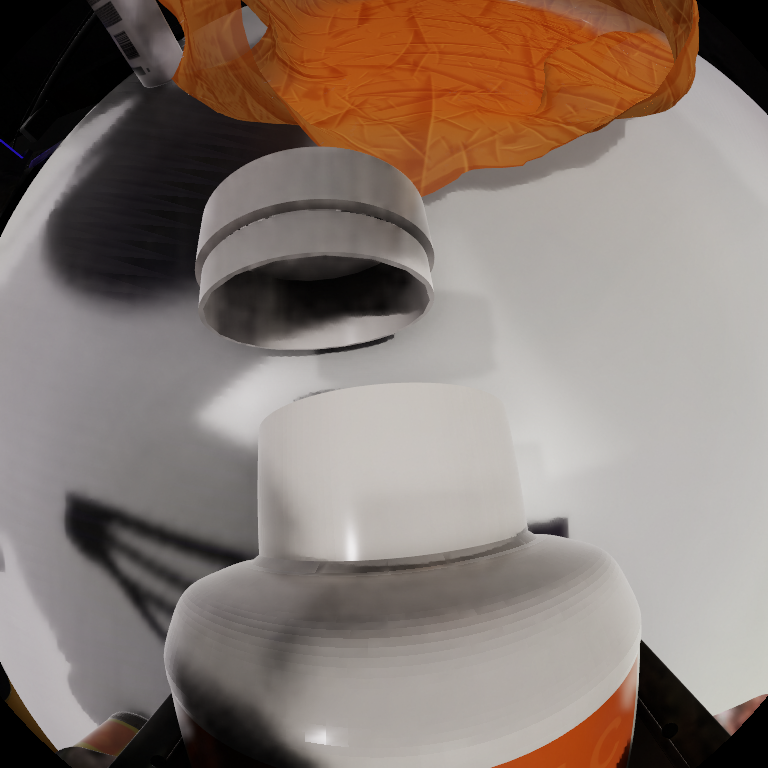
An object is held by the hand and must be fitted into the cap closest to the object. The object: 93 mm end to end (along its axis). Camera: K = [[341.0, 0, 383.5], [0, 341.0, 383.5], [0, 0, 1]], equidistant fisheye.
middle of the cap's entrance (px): (316, 315)
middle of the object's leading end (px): (383, 435)
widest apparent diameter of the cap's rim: 224 px
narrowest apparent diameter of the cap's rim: 92 px
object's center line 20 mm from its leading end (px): (397, 586)
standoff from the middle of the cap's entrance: 19.7 mm
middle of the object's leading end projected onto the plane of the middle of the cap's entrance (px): (368, 298)
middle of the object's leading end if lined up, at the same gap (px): (326, 441)
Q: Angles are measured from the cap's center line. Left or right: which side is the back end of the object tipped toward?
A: Left
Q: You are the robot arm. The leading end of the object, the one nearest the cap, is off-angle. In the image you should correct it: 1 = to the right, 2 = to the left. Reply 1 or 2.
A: 2
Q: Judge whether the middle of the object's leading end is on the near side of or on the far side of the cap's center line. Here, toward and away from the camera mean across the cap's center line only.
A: near side
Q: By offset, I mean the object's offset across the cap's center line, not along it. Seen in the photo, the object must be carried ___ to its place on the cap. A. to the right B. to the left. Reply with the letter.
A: B
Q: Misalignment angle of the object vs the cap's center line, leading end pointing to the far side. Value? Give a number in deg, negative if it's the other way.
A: 15
